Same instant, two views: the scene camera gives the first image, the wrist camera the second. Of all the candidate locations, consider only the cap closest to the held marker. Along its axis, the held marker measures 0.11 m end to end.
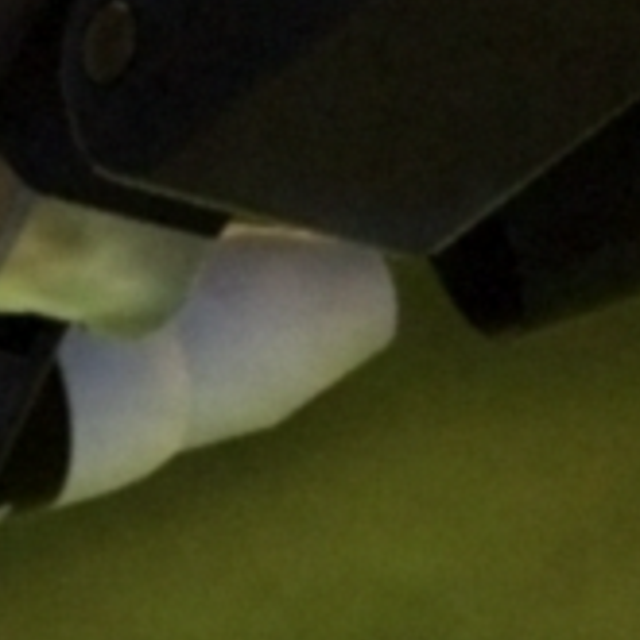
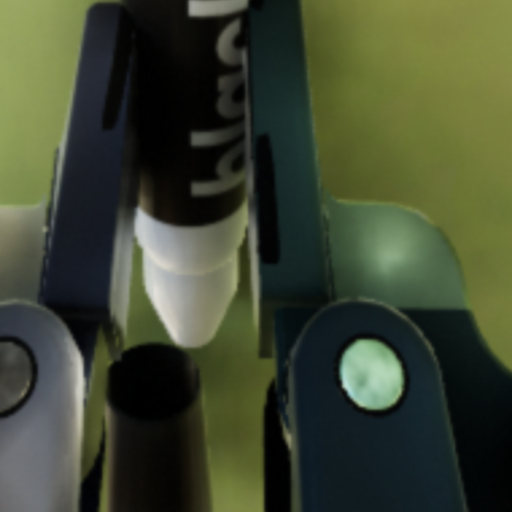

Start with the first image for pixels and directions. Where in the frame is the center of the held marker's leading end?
x=365, y=291

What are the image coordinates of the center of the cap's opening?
x=469, y=241

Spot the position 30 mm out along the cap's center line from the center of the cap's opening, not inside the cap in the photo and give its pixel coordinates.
x=90, y=410

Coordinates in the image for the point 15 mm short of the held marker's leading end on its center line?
x=179, y=342

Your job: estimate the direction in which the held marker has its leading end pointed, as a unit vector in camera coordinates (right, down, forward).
[0.87, -0.26, 0.42]

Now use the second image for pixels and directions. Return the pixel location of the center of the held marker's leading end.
x=191, y=324

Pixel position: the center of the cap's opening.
x=152, y=380

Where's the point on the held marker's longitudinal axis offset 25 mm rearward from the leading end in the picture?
x=189, y=201

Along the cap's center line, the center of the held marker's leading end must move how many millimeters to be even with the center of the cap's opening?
5.1 mm

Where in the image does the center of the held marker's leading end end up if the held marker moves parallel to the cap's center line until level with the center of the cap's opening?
x=191, y=352

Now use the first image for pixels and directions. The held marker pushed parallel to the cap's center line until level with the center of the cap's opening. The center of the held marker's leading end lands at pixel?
x=429, y=263

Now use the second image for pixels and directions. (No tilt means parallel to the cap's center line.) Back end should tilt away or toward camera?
away

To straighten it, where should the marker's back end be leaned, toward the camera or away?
It should be leaned away from the camera.

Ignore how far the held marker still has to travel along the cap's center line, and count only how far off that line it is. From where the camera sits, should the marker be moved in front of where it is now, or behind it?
in front

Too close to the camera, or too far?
Too far.

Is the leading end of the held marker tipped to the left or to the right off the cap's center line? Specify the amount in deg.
0.8° right

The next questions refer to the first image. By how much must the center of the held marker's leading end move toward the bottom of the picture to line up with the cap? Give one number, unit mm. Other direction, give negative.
-0.2

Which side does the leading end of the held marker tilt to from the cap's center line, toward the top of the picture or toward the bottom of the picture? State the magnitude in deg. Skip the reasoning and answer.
7.9° down

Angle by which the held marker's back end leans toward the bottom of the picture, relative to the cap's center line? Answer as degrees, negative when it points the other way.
-7.9

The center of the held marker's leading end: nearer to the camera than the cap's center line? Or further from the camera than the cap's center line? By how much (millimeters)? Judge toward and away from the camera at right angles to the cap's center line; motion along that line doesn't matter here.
8.3 mm further

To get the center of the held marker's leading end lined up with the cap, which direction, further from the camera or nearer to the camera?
Nearer
